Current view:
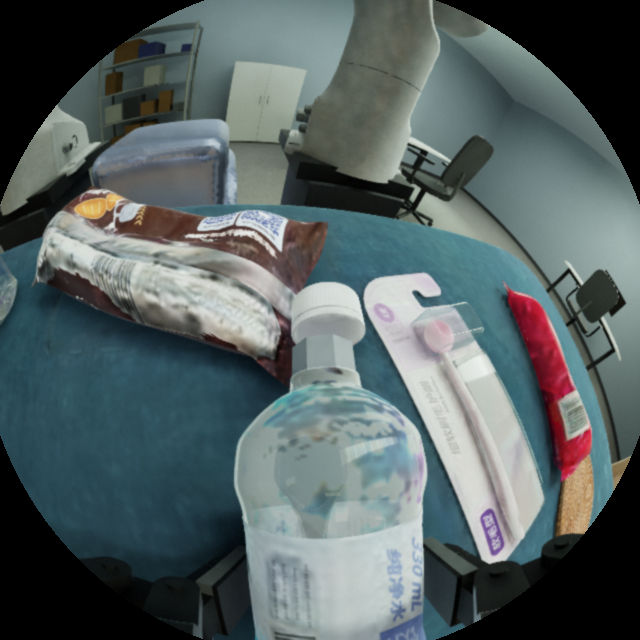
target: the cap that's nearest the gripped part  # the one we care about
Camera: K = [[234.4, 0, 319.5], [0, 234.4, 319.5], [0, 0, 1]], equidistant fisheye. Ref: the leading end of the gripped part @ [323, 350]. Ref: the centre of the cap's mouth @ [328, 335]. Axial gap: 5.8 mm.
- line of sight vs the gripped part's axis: 62°
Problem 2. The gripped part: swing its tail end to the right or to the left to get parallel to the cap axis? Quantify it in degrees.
right, 1°
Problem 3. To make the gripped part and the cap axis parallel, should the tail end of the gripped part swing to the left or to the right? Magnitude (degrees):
right, 1°
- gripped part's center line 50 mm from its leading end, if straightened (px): [332, 481]
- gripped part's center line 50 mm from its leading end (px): [331, 481]
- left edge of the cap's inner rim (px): [295, 338]
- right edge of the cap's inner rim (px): [362, 332]
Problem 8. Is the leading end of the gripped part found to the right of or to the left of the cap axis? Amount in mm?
left, 3 mm
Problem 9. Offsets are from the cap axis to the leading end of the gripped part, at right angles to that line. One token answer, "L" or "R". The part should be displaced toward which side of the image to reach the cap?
R
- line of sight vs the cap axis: 59°
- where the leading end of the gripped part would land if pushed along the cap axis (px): [322, 338]
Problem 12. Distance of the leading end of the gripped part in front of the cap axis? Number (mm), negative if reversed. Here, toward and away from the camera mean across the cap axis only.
-2
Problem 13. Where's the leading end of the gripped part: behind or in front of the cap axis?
behind
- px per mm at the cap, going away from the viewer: 1.3
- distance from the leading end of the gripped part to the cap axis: 3 mm
